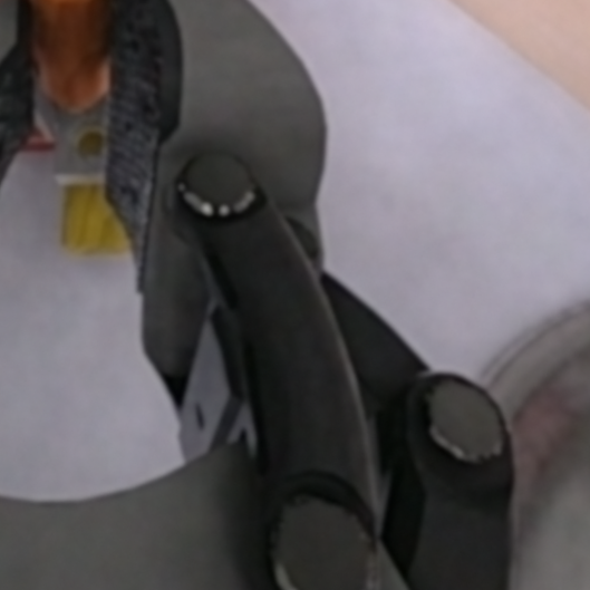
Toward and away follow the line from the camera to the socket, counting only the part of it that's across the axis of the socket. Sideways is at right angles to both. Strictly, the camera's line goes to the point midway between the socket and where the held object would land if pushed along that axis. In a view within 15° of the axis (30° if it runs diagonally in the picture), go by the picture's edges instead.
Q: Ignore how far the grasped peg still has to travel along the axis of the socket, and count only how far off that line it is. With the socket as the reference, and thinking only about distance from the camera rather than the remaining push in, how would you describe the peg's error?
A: Further from the camera than the target
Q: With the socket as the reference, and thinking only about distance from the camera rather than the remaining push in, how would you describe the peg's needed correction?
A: Closer to the camera
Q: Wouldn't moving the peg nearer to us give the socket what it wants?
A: Yes
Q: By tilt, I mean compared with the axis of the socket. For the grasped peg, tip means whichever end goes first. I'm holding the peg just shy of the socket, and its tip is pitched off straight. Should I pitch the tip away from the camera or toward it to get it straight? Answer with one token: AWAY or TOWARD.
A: TOWARD
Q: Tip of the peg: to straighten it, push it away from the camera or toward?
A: Toward
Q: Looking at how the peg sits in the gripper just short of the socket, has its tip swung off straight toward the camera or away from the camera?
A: Its tip has swung 4.6° away from the camera.
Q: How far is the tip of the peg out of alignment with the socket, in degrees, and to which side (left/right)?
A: 8.0 degrees, left
